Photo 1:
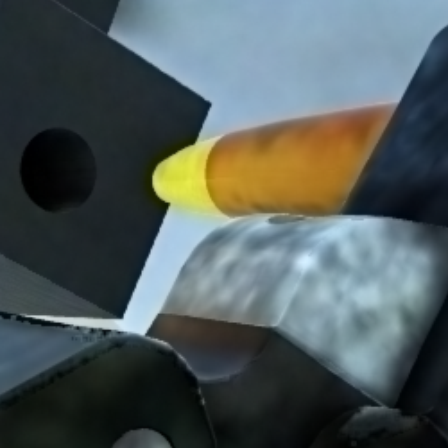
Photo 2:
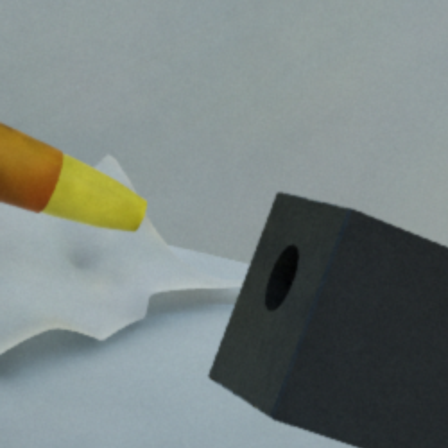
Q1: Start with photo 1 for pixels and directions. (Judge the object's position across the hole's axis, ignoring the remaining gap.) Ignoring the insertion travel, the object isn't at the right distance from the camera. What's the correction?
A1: Bring it closer to the camera.

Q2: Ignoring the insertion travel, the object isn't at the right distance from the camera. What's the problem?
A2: It's too far from the camera.

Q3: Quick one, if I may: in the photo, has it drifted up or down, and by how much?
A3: Down, 2.7 mm
